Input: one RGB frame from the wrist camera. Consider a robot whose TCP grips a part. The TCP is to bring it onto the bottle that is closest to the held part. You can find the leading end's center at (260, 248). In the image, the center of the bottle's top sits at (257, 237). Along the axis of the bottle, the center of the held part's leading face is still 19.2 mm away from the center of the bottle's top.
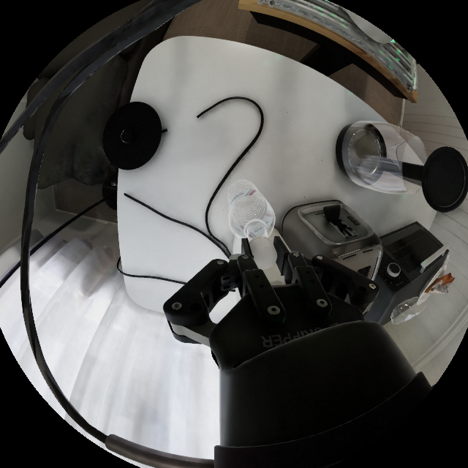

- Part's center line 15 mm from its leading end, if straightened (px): (262, 257)
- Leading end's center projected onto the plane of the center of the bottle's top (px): (256, 238)
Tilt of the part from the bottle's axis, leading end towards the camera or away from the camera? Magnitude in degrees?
0°
